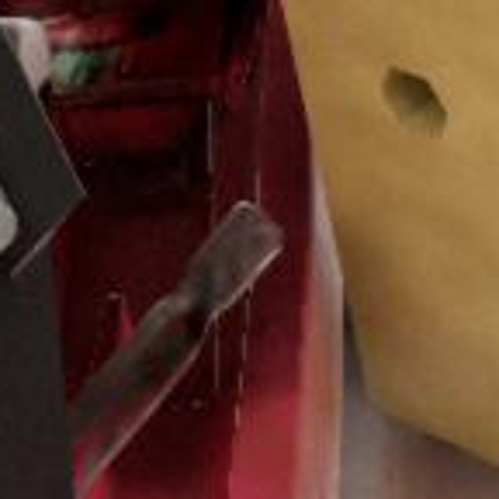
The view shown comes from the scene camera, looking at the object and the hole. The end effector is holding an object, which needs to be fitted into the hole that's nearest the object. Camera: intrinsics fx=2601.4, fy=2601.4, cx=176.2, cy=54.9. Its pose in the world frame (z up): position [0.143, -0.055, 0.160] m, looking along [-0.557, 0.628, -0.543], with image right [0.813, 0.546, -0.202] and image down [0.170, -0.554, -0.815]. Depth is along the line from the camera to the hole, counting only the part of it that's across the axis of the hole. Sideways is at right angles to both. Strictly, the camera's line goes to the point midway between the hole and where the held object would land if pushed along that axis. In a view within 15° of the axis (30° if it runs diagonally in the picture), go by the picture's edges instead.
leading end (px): (264, 220)
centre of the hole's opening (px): (414, 103)
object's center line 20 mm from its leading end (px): (98, 412)
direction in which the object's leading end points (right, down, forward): [0.63, -0.69, 0.36]
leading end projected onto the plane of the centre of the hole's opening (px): (412, 98)
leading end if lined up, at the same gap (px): (265, 225)

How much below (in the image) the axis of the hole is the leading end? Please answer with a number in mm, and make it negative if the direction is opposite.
-0.4

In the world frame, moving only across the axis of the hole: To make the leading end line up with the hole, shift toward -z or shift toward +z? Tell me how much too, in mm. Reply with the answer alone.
-z, 0.5 mm

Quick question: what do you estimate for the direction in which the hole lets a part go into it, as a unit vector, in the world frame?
[0.18, 0.98, 0.00]

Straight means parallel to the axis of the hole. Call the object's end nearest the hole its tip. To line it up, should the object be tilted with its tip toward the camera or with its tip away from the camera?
Tilt it 11° with its tip away from the camera.

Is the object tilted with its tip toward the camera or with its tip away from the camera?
It's tilted 11° with its tip toward the camera.

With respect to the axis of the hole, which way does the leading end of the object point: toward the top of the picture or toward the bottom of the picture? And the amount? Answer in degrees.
up, 9 degrees

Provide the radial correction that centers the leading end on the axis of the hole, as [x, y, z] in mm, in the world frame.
[0.0, 0.0, -0.5]
